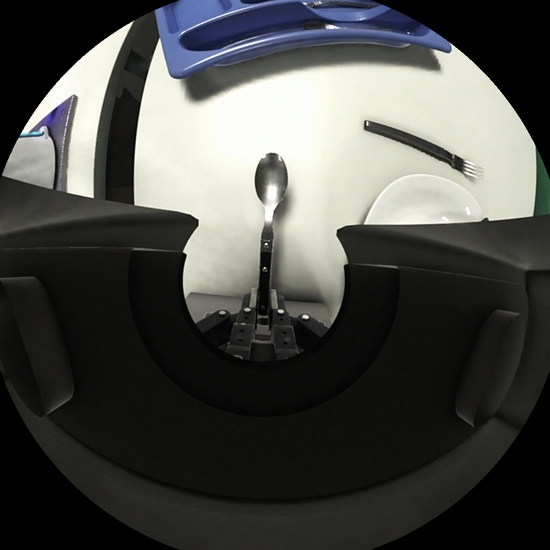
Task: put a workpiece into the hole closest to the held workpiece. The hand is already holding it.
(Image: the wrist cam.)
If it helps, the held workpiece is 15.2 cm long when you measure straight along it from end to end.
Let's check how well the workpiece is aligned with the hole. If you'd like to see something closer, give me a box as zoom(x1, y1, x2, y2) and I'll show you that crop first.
zoom(210, 260, 310, 360)
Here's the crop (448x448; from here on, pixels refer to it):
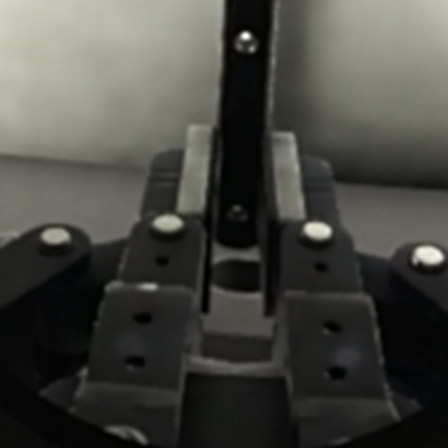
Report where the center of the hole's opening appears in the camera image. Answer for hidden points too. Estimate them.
(243, 275)
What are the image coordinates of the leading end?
(236, 248)
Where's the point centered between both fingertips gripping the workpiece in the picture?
(241, 170)
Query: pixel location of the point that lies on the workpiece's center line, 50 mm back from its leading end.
(247, 44)
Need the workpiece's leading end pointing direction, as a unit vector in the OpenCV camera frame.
[-0.07, 0.91, 0.40]
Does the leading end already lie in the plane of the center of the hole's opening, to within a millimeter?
No
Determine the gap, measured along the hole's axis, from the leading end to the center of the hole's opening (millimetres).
9 mm
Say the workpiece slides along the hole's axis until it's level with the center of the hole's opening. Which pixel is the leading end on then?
(235, 281)
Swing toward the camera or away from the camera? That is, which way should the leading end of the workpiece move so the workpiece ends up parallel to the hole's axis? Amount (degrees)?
0.0°
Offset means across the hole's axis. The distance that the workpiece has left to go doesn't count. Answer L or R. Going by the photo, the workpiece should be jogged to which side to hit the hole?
R
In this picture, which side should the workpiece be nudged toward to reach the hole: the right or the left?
It should be nudged toward the right.
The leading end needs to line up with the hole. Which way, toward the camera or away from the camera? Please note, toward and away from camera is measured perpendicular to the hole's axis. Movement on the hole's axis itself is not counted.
Away
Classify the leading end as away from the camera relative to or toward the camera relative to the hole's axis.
Toward
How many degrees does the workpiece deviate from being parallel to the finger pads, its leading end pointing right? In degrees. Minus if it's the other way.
0.1
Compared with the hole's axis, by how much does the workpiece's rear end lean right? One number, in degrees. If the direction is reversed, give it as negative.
0.0
